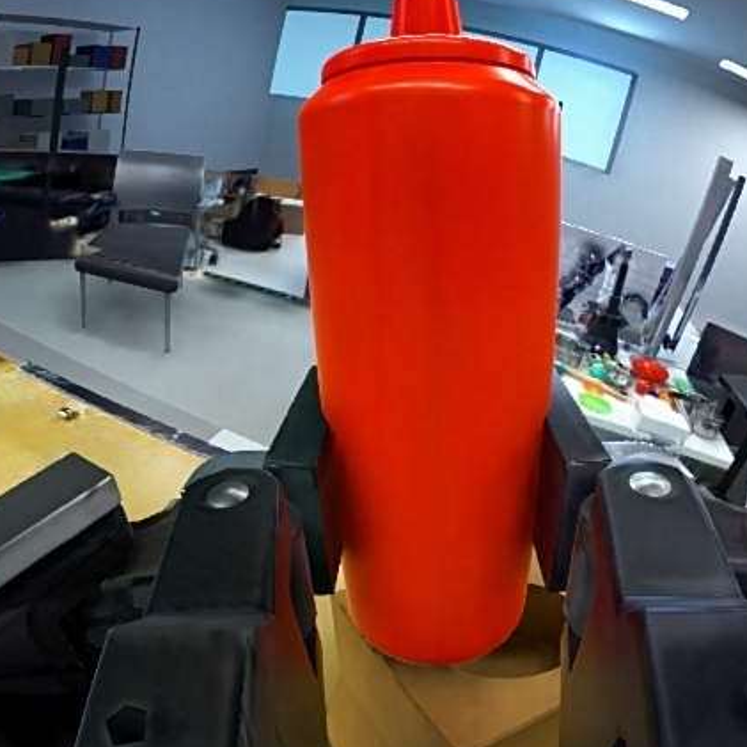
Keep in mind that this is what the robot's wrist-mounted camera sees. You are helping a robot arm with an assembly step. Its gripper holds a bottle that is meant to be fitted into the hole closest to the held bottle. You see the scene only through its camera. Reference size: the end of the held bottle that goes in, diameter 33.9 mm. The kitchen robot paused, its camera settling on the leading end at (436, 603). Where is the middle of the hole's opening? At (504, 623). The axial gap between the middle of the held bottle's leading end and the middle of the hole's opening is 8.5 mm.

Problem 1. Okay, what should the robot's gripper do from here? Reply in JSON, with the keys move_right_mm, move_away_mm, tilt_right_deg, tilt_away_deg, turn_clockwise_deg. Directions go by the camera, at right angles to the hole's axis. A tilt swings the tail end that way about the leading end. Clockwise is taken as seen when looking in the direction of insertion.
{"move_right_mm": 13.8, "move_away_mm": 5.2, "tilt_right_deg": -2, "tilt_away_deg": 12, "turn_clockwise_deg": 0}
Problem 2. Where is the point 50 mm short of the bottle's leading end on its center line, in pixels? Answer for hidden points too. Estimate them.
(435, 355)
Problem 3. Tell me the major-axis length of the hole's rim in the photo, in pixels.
169 px
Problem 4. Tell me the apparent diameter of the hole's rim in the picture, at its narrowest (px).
97 px
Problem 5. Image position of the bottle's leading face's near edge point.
(428, 670)
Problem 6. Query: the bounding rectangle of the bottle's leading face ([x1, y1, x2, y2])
[351, 549, 521, 670]
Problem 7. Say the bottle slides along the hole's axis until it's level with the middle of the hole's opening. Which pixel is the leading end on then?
(436, 637)
